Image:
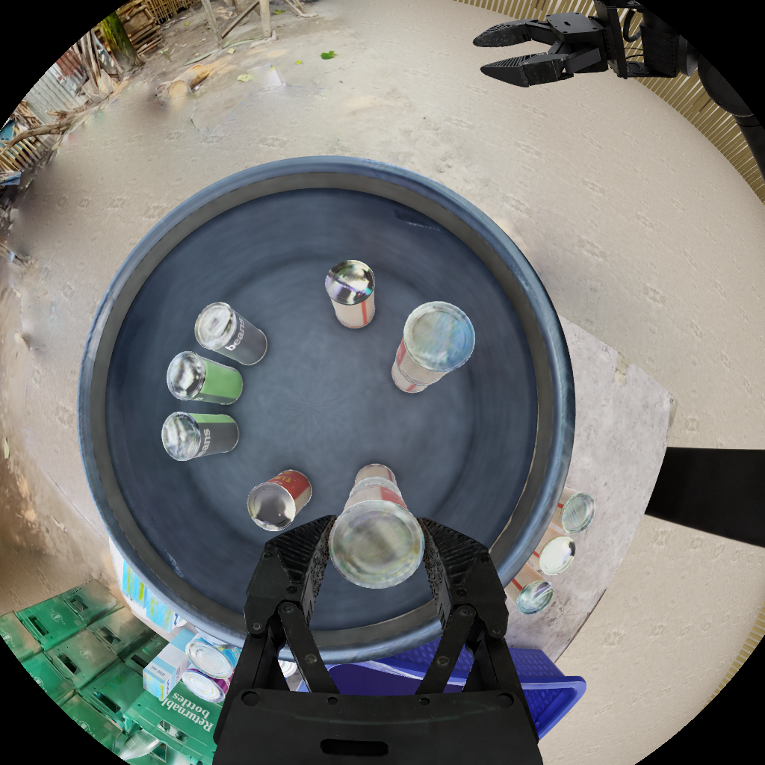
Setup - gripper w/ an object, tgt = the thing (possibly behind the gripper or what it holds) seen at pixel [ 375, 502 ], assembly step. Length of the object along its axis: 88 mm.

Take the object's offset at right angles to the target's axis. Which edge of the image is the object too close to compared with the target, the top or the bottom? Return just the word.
top

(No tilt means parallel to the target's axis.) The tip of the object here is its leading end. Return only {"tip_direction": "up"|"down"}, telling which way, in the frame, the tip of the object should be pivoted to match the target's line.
{"tip_direction": "up"}

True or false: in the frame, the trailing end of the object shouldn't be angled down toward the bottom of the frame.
False

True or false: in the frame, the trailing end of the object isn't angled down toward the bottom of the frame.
True
